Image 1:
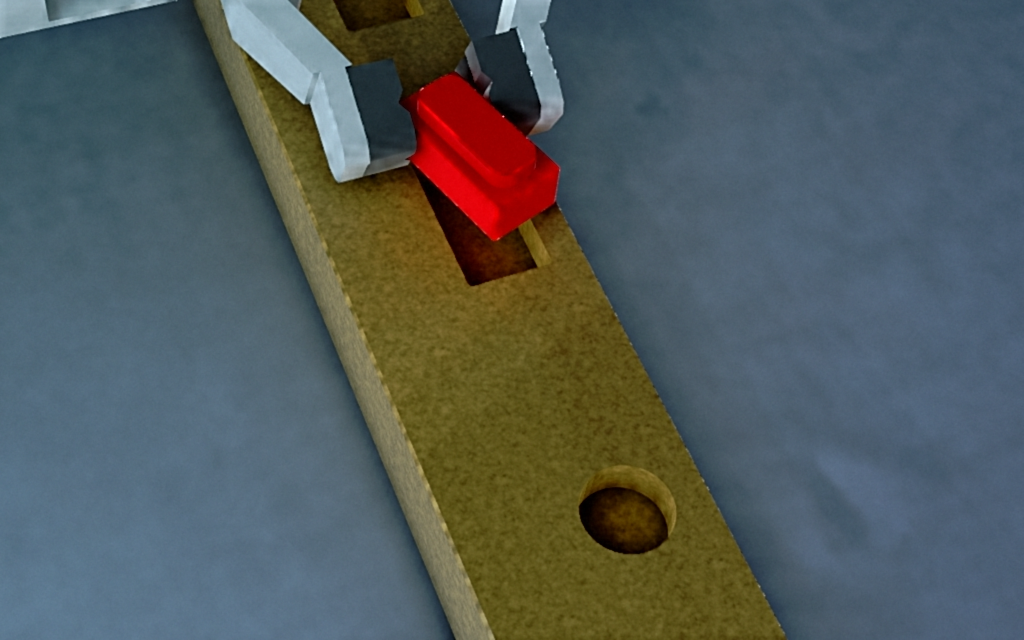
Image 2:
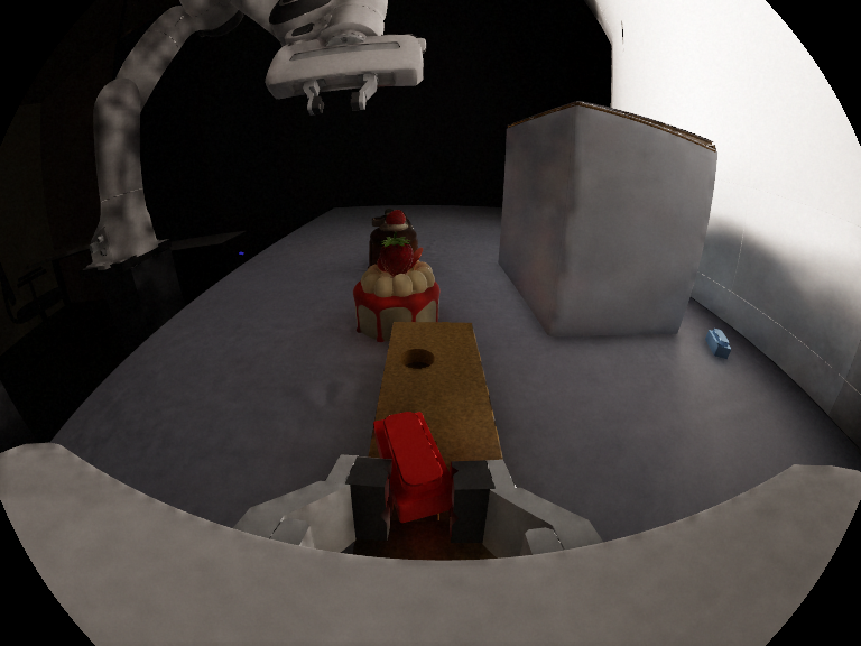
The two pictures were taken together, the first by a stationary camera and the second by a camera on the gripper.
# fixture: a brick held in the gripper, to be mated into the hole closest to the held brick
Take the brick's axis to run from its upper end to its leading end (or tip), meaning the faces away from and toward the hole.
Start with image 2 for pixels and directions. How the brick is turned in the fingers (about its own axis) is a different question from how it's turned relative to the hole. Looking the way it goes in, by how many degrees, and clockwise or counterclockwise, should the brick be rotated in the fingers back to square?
It should be rotated 20° clockwise back to square.
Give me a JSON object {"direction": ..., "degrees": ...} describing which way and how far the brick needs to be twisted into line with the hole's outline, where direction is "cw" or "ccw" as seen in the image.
{"direction": "cw", "degrees": 19}
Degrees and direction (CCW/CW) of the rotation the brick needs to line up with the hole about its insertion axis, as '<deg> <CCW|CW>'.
19 CW
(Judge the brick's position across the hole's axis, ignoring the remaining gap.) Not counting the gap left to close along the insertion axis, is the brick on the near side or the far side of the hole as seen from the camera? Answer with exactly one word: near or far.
near
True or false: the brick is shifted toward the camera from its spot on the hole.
True
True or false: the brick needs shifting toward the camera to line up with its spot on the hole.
False
